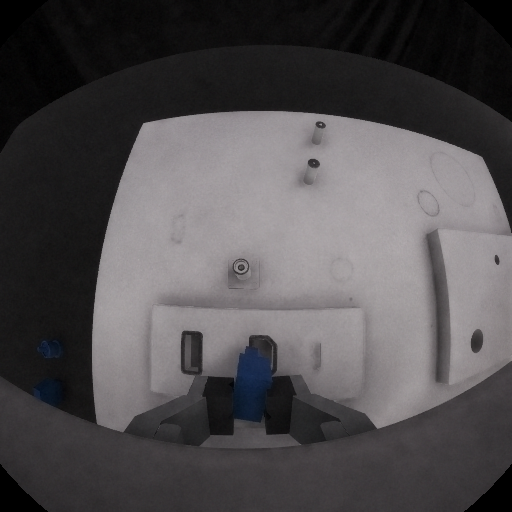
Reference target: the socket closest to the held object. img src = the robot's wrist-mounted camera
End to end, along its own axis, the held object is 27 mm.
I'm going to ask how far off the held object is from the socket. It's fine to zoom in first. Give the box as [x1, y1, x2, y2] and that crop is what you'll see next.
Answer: [180, 310, 290, 420]
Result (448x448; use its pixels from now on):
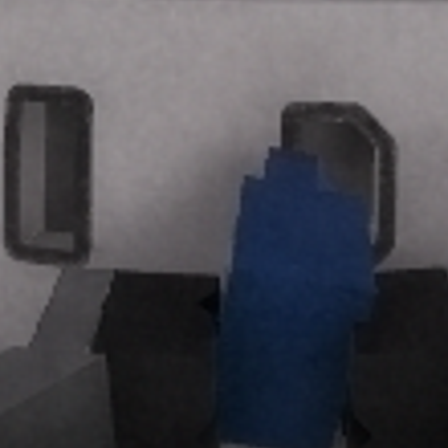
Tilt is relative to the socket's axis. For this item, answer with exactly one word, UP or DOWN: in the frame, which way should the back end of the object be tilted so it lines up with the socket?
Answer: UP
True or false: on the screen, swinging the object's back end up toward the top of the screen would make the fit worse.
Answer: False
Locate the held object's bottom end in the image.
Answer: (291, 219)
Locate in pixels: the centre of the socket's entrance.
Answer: (338, 195)
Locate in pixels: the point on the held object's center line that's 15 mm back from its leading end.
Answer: (282, 294)
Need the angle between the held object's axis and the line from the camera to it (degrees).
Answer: 31°
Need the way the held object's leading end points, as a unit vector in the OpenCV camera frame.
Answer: [0.04, -0.07, 1.00]
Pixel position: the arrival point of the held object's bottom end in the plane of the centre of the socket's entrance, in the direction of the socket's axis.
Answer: (295, 203)
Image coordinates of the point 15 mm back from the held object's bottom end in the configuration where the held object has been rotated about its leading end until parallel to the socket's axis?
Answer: (284, 246)
